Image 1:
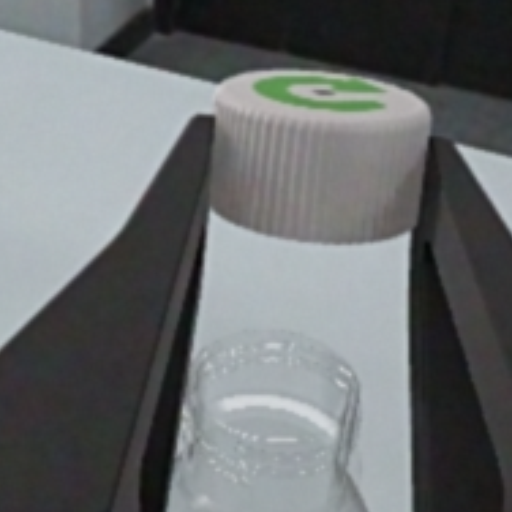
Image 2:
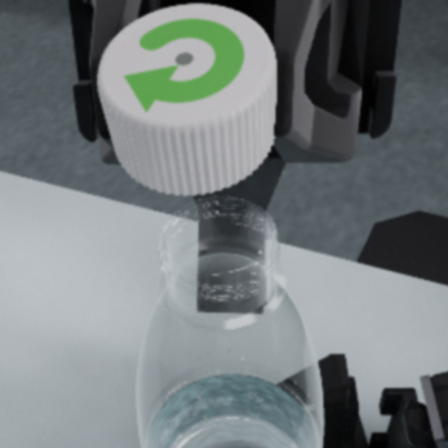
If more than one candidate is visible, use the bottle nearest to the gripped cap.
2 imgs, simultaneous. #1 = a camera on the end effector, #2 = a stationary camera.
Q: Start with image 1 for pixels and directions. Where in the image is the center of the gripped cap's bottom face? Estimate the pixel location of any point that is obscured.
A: (311, 204)
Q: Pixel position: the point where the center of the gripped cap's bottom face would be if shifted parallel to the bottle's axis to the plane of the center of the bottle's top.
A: (291, 365)
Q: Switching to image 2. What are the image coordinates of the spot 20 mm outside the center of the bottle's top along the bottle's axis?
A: (213, 163)
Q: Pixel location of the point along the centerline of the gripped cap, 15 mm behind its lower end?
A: (185, 68)
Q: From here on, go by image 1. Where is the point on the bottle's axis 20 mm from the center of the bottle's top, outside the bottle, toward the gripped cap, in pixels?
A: (285, 279)
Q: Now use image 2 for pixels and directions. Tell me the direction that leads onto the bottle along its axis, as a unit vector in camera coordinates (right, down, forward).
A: [0.10, 0.64, 0.76]
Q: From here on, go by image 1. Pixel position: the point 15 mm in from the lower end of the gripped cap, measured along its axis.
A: (322, 106)
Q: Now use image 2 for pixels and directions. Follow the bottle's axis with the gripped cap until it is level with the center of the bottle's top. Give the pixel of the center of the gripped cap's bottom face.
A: (203, 245)
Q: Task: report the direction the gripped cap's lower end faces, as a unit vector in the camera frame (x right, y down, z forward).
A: [0.13, 0.46, 0.88]
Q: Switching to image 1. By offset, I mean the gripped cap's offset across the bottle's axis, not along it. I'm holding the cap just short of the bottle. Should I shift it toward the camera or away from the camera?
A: I should shift it toward the camera.
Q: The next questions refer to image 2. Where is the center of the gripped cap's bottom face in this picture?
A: (193, 130)
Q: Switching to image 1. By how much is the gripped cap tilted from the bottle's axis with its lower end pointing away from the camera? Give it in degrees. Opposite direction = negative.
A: -12
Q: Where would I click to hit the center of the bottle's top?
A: (273, 381)
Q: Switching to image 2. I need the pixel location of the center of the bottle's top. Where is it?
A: (217, 233)
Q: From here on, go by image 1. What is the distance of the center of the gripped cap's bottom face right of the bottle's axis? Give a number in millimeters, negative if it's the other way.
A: 3
